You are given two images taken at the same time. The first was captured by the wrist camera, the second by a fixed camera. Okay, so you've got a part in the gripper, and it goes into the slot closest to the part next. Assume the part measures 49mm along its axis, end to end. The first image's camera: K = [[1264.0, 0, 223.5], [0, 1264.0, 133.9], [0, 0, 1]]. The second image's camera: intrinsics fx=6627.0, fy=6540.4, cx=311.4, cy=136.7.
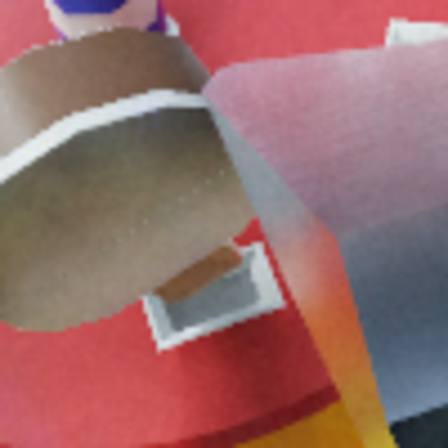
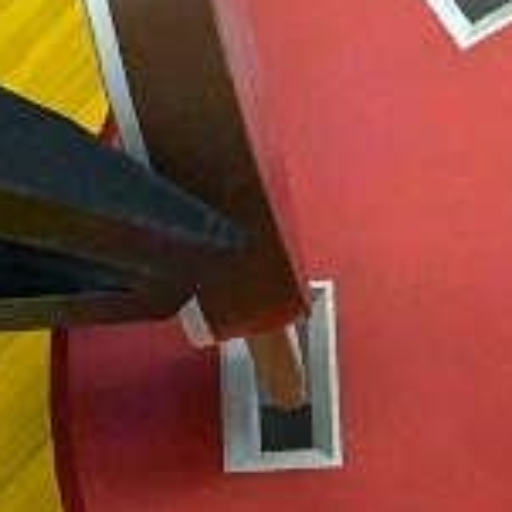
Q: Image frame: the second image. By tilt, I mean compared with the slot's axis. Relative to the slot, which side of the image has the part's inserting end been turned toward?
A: Right
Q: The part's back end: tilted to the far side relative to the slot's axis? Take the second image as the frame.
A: yes
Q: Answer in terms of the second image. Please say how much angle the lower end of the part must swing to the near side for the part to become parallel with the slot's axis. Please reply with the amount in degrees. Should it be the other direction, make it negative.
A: -14
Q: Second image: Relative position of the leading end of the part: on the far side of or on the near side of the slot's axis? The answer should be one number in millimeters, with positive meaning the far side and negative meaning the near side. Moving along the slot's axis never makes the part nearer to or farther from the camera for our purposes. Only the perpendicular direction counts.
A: -0.6
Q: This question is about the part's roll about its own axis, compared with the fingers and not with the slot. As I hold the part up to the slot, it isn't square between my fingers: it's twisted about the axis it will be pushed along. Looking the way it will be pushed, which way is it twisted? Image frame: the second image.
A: Counterclockwise
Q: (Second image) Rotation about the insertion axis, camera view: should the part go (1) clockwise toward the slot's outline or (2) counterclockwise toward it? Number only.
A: 1
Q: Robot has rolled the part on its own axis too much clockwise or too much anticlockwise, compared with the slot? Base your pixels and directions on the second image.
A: anticlockwise
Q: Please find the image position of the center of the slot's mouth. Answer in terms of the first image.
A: [210, 295]
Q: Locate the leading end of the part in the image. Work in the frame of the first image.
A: [210, 278]
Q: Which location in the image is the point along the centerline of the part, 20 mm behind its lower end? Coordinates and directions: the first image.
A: [145, 228]
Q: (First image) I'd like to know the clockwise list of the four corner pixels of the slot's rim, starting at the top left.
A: [149, 290], [254, 253], [272, 300], [165, 338]
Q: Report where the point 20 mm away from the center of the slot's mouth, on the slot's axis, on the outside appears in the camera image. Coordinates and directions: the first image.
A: [182, 204]
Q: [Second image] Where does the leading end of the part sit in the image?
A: [285, 368]
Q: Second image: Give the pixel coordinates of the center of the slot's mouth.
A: [278, 375]
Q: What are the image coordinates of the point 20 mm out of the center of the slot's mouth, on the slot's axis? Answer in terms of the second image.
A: [264, 262]
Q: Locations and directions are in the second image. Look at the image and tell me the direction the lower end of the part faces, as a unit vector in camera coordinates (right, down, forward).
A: [0.19, 0.59, 0.78]
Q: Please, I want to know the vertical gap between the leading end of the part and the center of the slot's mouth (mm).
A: 2.7
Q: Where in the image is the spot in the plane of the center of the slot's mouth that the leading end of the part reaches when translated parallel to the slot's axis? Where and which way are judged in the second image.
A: [287, 382]
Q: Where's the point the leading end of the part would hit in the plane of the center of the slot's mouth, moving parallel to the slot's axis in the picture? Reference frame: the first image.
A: [213, 289]
